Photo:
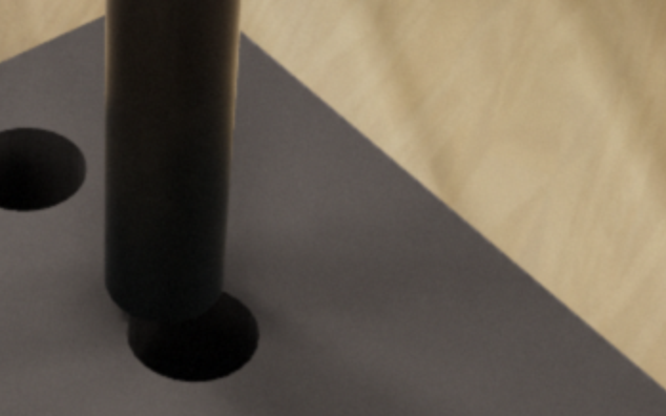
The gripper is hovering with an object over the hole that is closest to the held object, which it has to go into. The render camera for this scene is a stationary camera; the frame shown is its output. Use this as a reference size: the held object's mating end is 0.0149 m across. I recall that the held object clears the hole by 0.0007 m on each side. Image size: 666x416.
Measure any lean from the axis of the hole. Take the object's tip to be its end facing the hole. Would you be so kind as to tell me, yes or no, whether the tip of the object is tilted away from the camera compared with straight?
Yes

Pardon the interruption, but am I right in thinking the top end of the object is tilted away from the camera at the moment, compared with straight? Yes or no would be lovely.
No

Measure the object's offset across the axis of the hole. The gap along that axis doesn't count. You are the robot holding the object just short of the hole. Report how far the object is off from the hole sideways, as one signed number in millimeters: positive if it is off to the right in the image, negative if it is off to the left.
-3.9 mm

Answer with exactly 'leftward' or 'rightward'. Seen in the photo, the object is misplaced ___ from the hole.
leftward

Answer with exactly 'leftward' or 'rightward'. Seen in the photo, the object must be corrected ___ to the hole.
rightward

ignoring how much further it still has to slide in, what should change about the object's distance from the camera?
make it closer
